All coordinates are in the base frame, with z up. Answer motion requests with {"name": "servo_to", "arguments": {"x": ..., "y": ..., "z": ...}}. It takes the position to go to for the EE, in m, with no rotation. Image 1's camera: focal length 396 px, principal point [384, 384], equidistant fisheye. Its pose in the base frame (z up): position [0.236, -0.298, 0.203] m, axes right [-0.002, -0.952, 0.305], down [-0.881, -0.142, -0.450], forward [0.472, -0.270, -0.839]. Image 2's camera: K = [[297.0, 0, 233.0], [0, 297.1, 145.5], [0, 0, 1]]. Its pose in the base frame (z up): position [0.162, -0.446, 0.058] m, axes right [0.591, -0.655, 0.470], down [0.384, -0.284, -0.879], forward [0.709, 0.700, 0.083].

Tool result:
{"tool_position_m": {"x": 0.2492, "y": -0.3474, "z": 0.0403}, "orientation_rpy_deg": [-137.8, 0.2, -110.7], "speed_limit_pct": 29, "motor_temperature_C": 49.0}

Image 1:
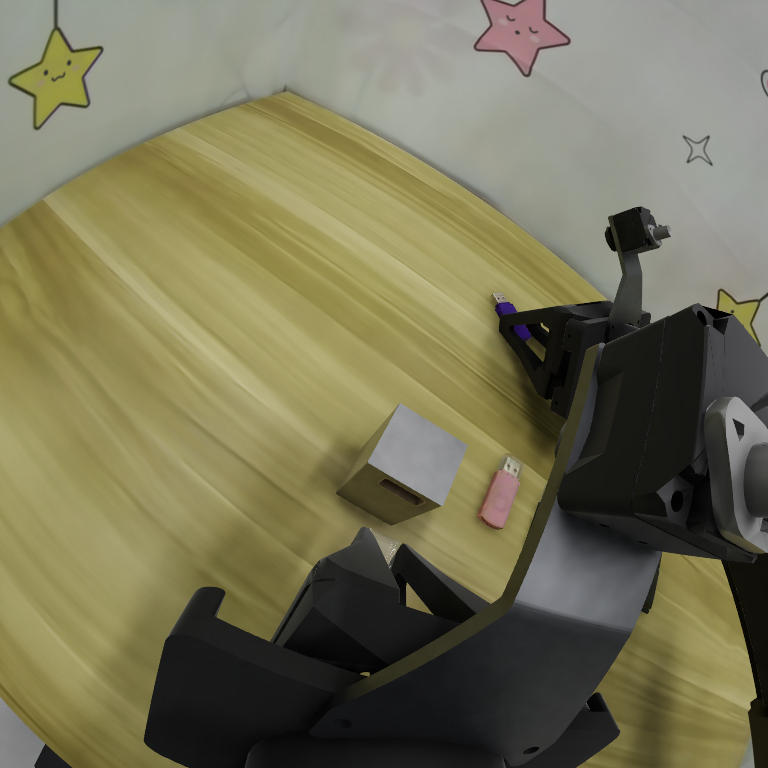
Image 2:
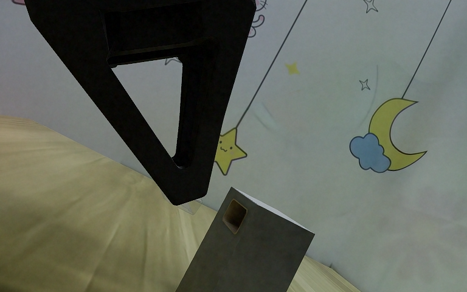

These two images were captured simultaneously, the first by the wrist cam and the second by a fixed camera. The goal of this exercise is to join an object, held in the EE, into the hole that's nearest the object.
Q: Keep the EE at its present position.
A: {"name": "servo_to", "arguments": {"x": 0.2492, "y": -0.3474, "z": 0.0403}}
